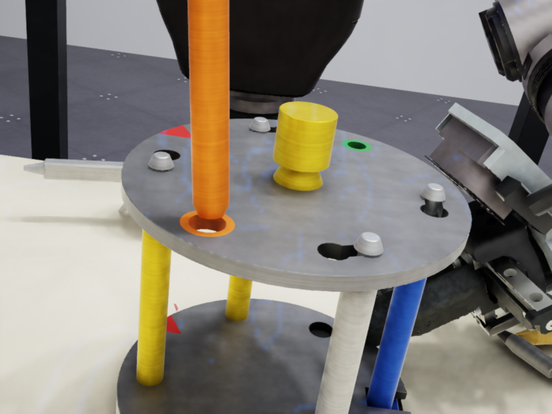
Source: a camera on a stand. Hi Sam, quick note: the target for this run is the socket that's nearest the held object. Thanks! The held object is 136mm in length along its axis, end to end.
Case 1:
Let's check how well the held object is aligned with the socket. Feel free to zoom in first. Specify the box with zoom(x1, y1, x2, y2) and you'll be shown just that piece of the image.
zoom(130, 100, 320, 290)
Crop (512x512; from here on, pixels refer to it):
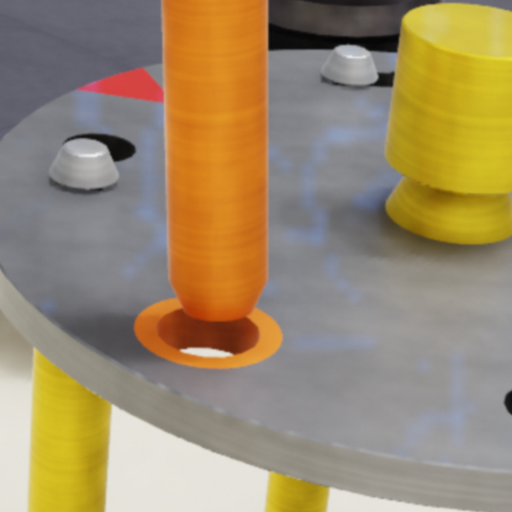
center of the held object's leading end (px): (218,308)
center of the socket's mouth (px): (208,331)
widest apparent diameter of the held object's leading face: 81 px
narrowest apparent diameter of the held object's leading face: 30 px
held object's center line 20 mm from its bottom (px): (216,149)
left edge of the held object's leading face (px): (178,308)
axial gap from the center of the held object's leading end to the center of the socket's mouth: 3.2 mm
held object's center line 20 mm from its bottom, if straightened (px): (233,156)
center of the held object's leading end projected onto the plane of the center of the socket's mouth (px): (216,331)
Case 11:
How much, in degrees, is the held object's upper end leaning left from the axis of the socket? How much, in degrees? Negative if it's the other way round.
6
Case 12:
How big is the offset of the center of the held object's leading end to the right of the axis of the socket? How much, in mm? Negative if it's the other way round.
1.0
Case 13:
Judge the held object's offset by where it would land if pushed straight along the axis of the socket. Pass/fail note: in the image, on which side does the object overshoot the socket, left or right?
Right
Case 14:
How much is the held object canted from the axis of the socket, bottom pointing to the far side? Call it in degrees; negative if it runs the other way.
-6
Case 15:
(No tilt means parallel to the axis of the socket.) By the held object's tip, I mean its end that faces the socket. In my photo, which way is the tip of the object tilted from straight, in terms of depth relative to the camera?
Toward the camera
